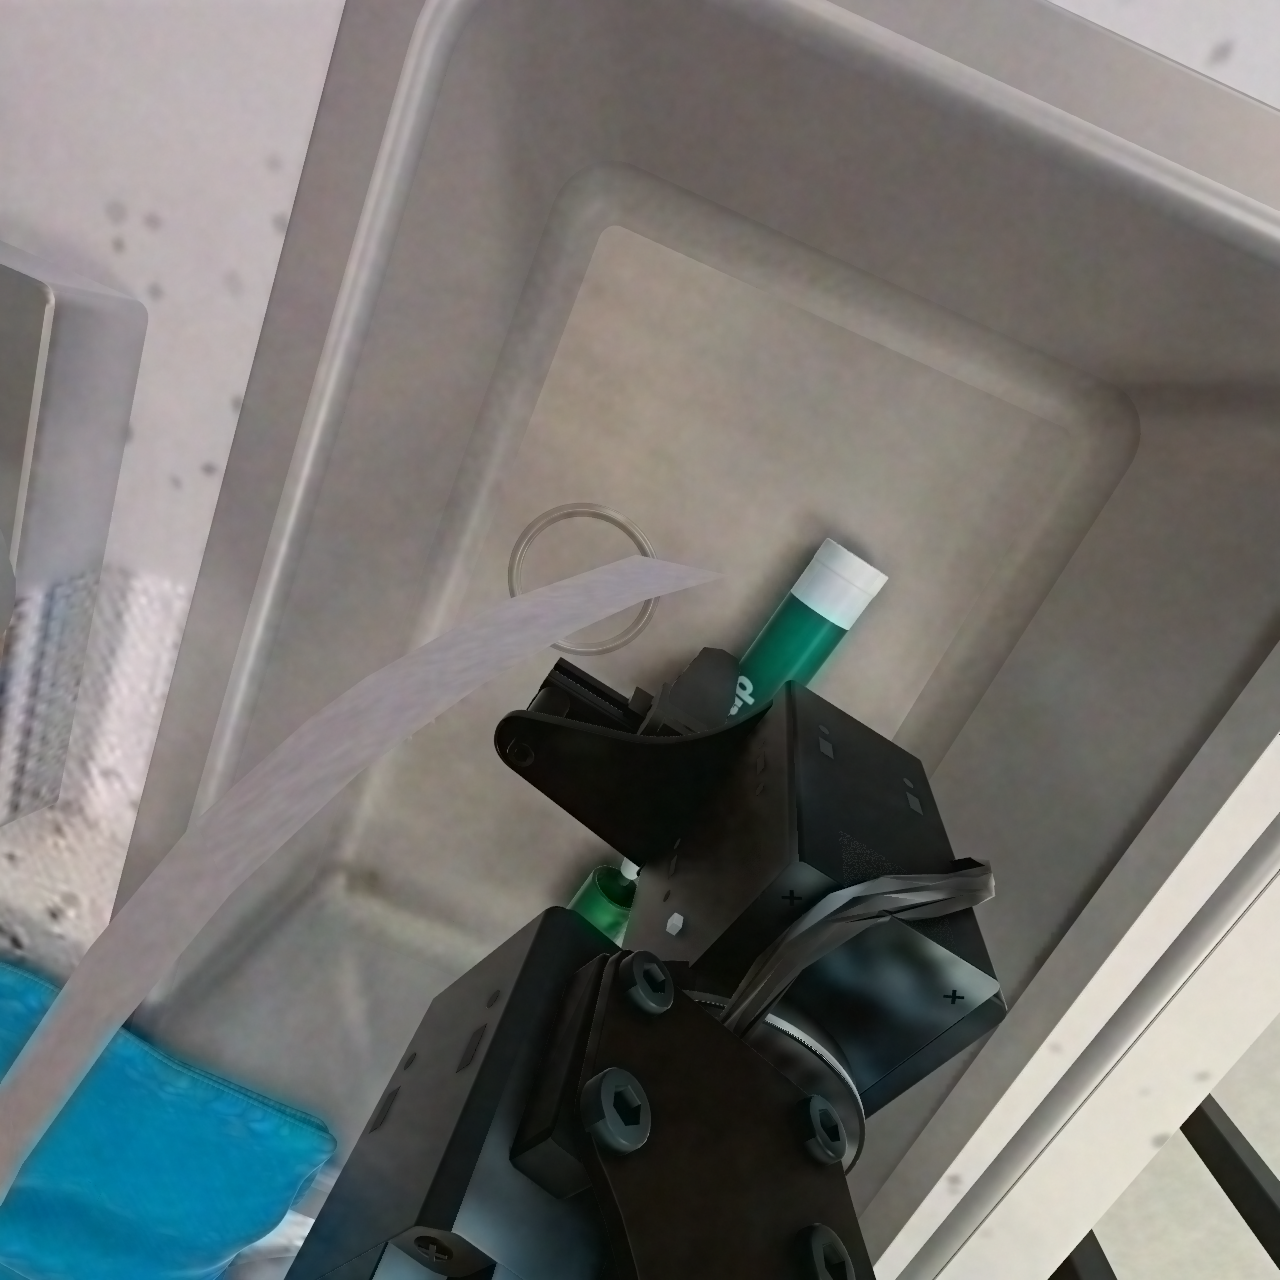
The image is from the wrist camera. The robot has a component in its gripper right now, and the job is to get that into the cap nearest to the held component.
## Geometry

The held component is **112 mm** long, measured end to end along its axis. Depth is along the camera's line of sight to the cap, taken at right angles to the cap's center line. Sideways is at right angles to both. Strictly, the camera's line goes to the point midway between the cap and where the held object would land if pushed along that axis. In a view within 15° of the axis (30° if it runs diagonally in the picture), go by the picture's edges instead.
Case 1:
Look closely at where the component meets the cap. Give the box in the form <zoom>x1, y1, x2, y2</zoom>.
<zoom>580, 840, 680, 940</zoom>
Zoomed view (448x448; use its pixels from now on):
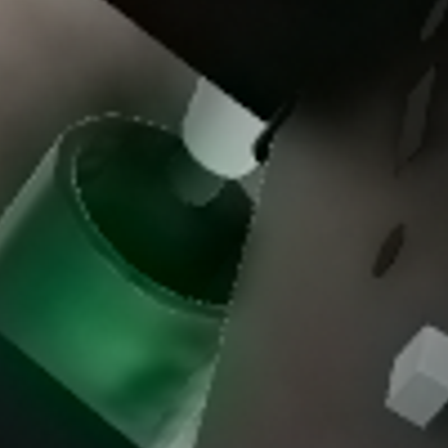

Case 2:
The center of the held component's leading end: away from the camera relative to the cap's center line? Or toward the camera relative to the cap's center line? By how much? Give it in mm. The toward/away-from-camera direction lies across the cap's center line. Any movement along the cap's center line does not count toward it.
2.1 mm away
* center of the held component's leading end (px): (185, 188)
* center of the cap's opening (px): (172, 213)
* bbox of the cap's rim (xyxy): [77, 129, 265, 301]
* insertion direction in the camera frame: [-0.52, 0.81, 0.27]

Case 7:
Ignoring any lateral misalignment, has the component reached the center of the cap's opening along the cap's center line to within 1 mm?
yes
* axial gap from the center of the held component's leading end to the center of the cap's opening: 0.7 mm
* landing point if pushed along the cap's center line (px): (180, 195)
